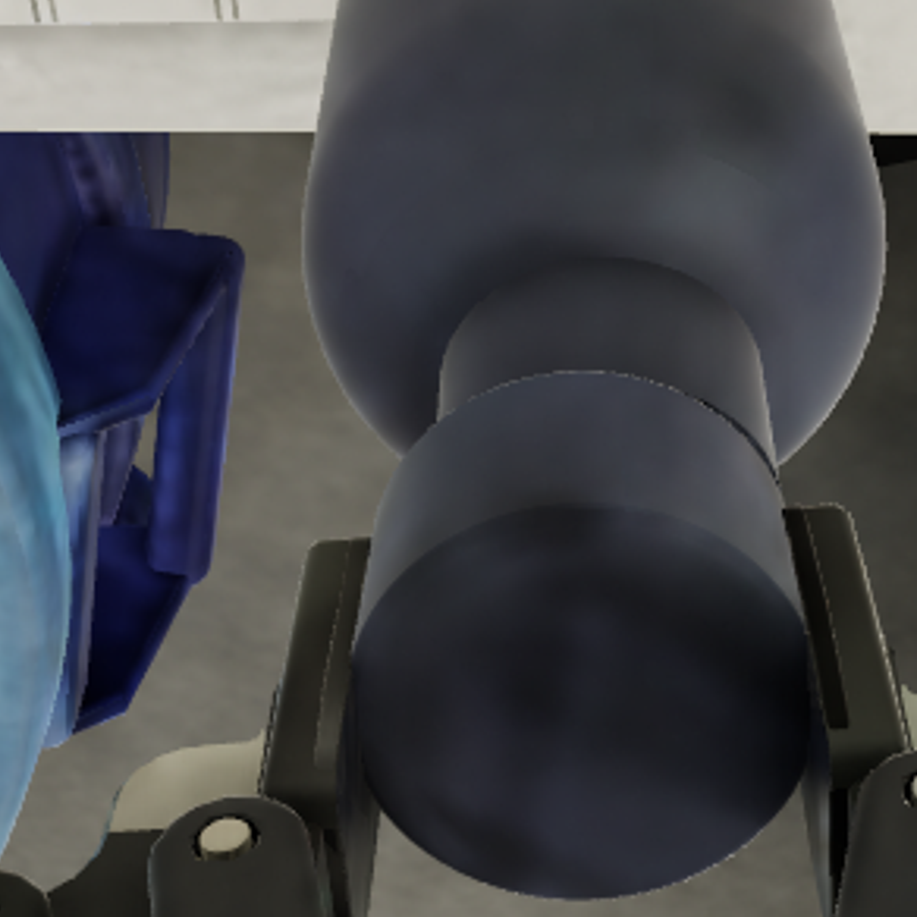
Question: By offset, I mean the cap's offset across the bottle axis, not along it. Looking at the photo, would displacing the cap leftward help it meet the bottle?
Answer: No
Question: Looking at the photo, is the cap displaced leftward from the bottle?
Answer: Yes
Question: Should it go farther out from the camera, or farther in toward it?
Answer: Farther out from the camera, 0.9 mm.
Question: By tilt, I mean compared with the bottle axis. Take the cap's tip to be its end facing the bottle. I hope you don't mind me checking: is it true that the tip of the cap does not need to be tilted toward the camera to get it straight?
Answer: No
